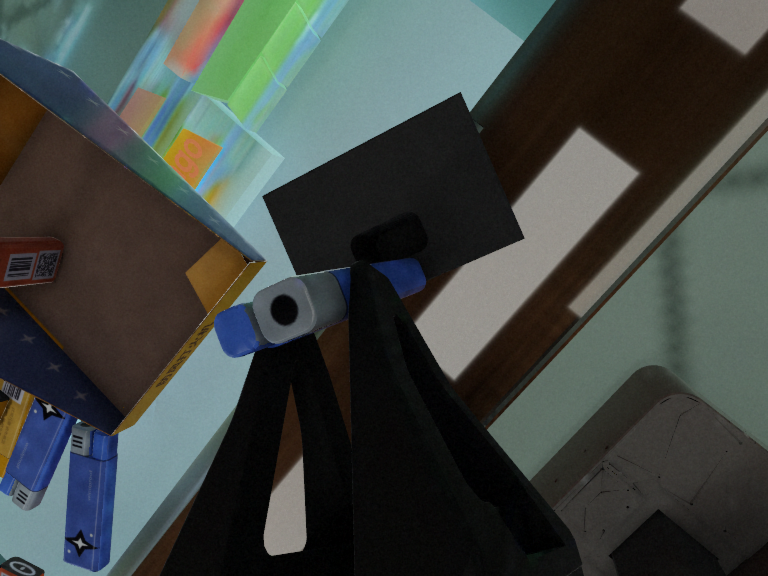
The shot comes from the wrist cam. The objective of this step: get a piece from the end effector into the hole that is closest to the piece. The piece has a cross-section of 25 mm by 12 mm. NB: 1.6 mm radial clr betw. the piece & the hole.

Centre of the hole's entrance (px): (388, 242)
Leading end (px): (391, 284)
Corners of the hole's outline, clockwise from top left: (346, 239), (414, 207), (431, 246), (363, 277)
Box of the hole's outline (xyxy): [346, 207, 431, 277]
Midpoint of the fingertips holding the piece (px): (327, 290)
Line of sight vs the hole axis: 14 degrees
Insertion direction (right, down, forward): [0.25, -0.10, 0.96]

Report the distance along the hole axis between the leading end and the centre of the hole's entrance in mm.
Unclear when looking along the axis: roughly 4 to 24 mm. A look from the side would help.
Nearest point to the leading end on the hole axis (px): (380, 243)
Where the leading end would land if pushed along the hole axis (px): (398, 281)

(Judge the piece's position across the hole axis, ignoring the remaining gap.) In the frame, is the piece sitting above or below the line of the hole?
Below

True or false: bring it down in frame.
False

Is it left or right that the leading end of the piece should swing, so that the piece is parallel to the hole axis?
Left

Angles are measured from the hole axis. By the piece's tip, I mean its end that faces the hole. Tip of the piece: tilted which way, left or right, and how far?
5° to the right

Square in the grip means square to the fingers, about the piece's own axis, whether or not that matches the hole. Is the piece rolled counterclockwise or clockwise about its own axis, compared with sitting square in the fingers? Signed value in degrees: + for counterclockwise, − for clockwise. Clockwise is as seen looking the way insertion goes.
-1

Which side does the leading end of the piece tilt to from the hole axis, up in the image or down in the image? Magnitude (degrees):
0 degrees
